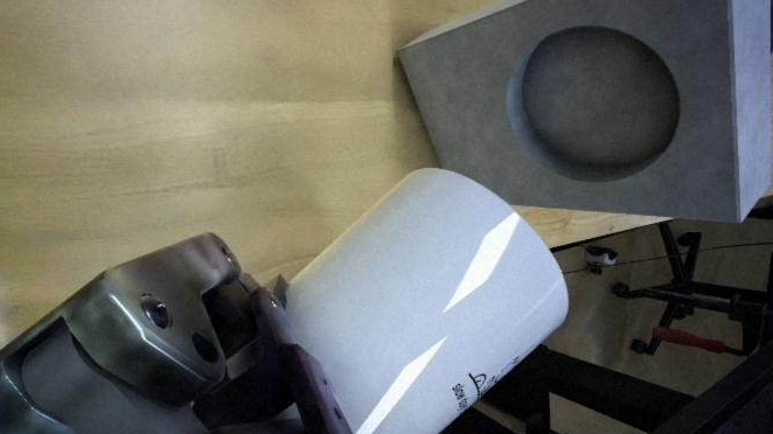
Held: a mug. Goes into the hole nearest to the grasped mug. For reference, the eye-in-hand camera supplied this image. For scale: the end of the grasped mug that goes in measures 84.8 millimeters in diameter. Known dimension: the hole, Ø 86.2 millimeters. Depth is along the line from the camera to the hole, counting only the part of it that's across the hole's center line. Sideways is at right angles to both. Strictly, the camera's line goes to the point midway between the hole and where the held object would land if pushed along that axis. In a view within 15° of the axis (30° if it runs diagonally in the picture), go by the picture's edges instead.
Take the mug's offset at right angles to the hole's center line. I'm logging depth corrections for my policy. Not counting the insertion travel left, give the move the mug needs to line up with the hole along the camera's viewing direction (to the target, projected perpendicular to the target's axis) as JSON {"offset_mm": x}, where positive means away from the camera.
{"offset_mm": 7}
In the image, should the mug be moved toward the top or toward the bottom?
Top
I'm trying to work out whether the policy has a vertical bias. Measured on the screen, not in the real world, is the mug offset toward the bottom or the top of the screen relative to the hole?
Bottom
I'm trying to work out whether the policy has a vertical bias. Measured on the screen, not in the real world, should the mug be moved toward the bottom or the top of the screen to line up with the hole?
Top
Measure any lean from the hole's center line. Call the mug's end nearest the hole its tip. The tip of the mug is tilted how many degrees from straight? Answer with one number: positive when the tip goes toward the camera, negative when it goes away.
+5°
